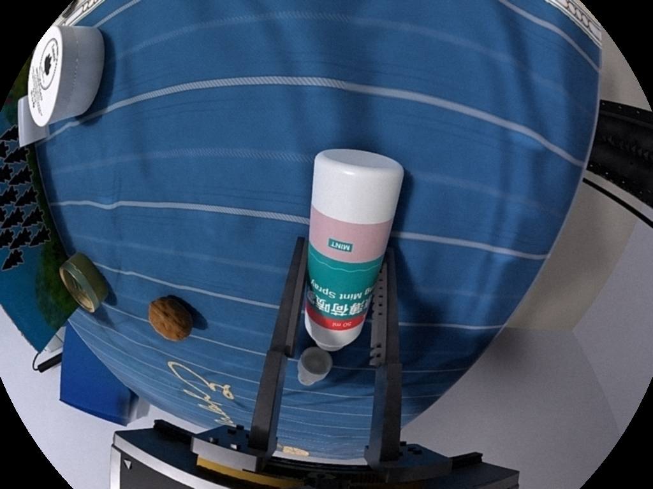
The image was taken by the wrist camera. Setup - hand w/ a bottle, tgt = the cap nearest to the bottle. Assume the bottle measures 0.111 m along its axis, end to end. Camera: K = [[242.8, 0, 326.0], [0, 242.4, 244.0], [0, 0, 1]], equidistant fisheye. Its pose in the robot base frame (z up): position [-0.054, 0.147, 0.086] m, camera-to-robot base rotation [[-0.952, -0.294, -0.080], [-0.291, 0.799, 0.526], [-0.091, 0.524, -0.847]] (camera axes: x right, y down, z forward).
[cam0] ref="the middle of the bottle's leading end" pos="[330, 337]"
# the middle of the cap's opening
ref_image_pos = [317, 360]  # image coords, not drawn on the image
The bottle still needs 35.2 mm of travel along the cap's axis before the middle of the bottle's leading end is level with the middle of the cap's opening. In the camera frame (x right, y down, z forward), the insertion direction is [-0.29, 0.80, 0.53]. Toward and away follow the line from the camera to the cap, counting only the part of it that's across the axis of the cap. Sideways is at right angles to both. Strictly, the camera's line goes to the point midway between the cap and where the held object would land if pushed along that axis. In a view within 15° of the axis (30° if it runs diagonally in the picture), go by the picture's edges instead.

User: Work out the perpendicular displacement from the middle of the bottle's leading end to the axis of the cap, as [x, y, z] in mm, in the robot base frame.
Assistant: [-0.3, 0.0, -1.6]
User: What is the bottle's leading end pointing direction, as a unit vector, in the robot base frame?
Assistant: [-0.20, 0.98, -0.03]
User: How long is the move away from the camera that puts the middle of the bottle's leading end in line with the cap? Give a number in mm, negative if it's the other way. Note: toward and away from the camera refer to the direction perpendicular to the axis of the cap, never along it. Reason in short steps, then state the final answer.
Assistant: Leading end at [330, 337], cap at [317, 360]
Gap along the axis ≈ 35.2 mm
Pushed straight in, it lands at [316, 362]
Its miss has a component of 1.8 px closer to the camera
Scale that way ≈ 1.1 px/mm
Offset = 1.8 / 1.1 = 1.6 mm
Answer: 1.6
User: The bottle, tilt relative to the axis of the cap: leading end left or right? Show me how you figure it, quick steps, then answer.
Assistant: Leading end at [330, 337]
50 mm back along its center line: [340, 281]
If it were straight, that would be at [360, 283]
The difference has a component of 18.3 px left
At about 1.99 px/mm, that's 18.3 / 1.99 = 9.2 mm
Its rear end leans asin(9.2 / 50) = 11° that way, so its leading end points right
Answer: right
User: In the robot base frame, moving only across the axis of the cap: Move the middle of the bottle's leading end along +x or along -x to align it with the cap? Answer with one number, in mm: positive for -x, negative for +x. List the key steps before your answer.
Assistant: Move right ≈ -0.2 mm, along [-0.95, 0.00, 0.32]
Move farther from the camera ≈ 1.6 mm, along [-0.32, -0.01, -0.95]
x: -0.2 × -0.95 + 1.6 × -0.32 = -0.3 mm
Answer: 0.3
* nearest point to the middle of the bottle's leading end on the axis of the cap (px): [331, 335]
